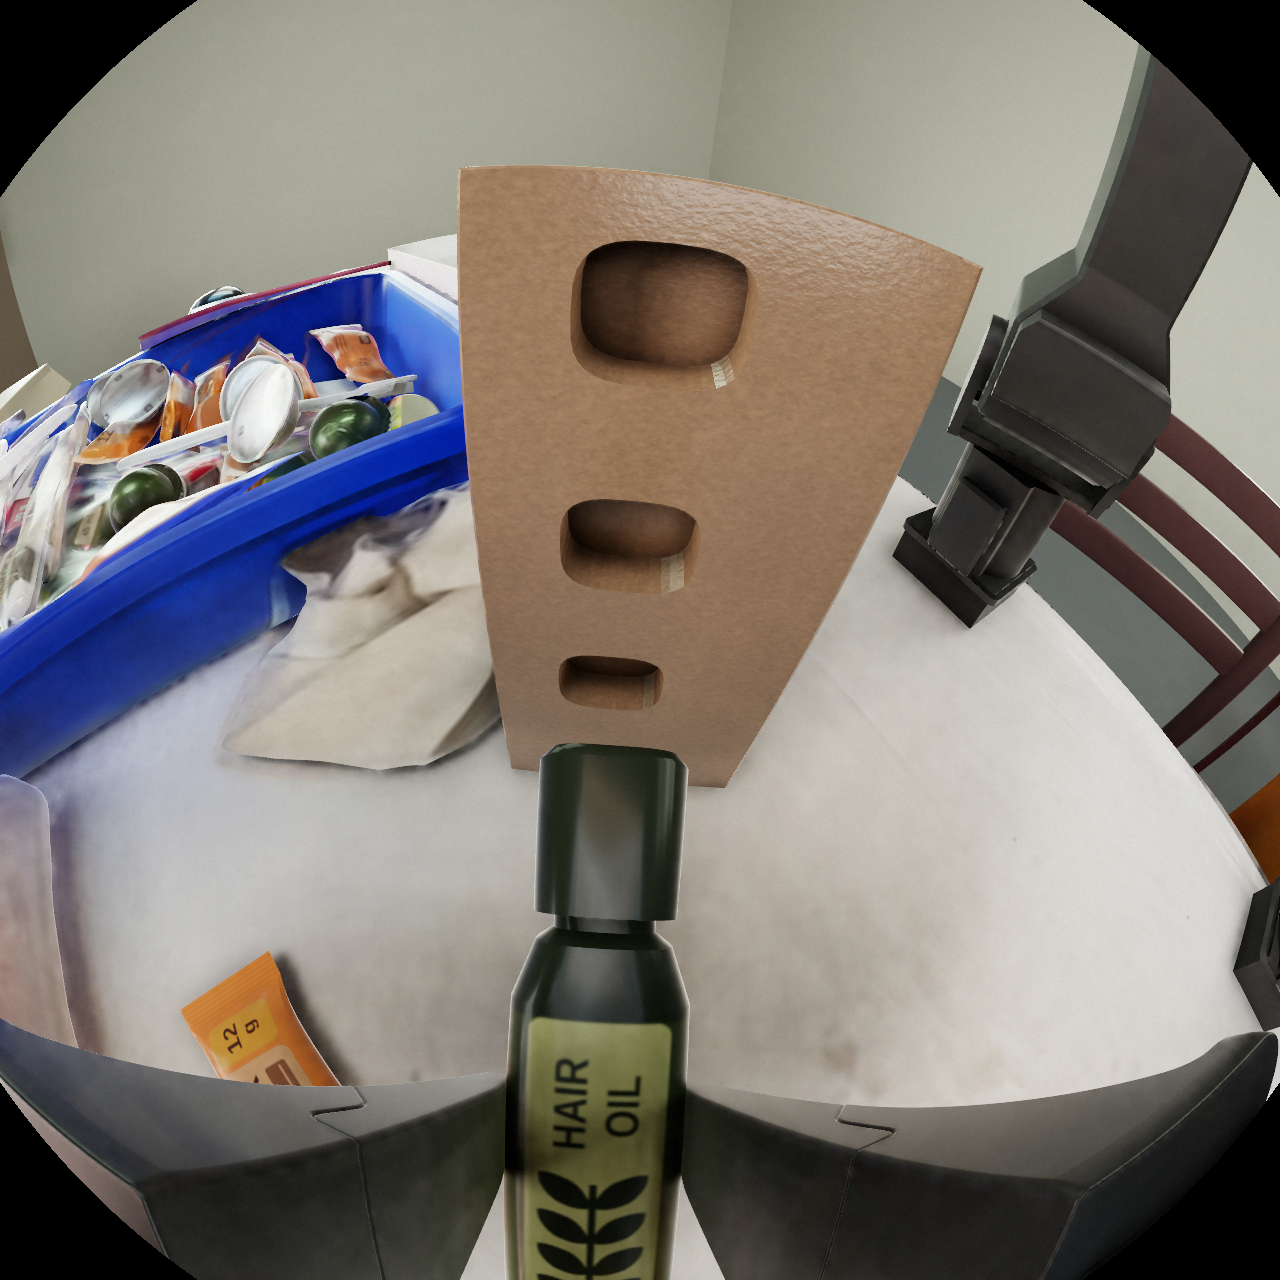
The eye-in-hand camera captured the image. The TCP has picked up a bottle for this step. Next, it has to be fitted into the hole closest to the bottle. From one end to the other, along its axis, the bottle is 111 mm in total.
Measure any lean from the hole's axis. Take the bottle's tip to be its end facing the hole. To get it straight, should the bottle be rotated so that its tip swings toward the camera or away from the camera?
Away from the camera
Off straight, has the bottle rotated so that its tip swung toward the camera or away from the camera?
Toward the camera
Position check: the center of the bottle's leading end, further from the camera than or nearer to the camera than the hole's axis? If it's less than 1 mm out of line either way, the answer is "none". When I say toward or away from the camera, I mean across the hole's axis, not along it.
Further
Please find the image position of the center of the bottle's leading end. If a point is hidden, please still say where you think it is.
[614, 758]
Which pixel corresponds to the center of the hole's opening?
[628, 549]
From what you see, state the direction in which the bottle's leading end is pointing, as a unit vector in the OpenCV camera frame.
[0.05, -0.90, 0.43]
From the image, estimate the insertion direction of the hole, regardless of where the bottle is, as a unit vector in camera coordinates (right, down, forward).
[0.04, -0.77, 0.64]
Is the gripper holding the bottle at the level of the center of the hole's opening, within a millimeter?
No
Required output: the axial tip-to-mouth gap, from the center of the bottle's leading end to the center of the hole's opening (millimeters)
36.3
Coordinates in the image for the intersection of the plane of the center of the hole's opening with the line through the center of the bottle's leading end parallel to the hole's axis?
[626, 595]
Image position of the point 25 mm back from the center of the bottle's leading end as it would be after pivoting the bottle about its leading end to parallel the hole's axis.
[603, 912]
